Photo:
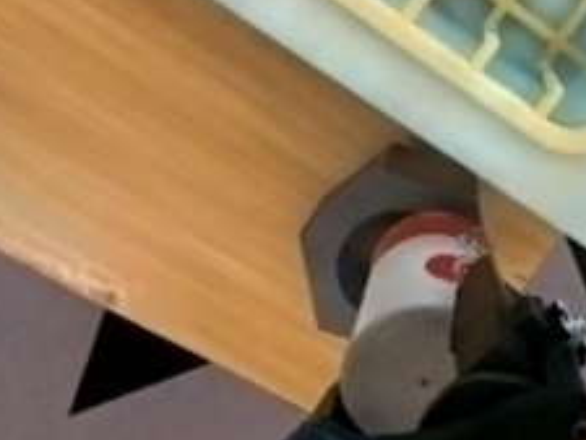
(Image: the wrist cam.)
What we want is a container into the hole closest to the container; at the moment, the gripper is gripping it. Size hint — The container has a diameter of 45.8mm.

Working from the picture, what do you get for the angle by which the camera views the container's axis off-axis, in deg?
31

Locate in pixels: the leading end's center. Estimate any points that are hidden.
(434, 268)

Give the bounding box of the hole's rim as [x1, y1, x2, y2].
[336, 210, 458, 323]

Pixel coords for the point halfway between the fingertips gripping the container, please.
(428, 349)

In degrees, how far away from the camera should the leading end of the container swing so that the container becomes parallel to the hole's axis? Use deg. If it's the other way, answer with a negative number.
4

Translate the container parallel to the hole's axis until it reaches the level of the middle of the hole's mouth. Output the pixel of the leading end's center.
(436, 249)

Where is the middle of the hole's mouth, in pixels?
(398, 268)

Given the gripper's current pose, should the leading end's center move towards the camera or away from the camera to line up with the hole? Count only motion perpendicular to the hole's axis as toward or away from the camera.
Away

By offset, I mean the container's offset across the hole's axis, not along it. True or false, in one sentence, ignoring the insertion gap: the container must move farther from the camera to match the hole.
True, it must move farther from the camera.

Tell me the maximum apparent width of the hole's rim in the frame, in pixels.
123

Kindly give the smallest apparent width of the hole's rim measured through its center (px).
113

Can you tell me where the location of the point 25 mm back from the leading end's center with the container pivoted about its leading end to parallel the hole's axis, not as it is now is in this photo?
(431, 304)
